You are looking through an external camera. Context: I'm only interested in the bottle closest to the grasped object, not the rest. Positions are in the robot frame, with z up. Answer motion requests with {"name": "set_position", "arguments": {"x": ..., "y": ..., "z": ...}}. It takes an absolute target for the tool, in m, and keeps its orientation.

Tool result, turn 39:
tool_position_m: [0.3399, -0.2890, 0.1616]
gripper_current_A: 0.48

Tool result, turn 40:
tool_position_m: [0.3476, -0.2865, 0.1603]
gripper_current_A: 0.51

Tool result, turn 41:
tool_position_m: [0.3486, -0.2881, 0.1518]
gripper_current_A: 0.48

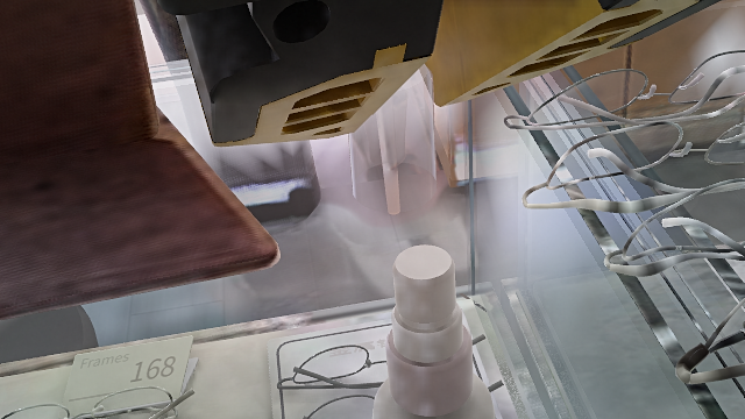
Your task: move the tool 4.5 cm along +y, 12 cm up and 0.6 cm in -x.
{"name": "set_position", "arguments": {"x": 0.3426, "y": -0.2431, "z": 0.2718}}
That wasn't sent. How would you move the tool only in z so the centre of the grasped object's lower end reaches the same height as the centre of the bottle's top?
{"name": "set_position", "arguments": {"x": 0.3486, "y": -0.2881, "z": 0.1336}}
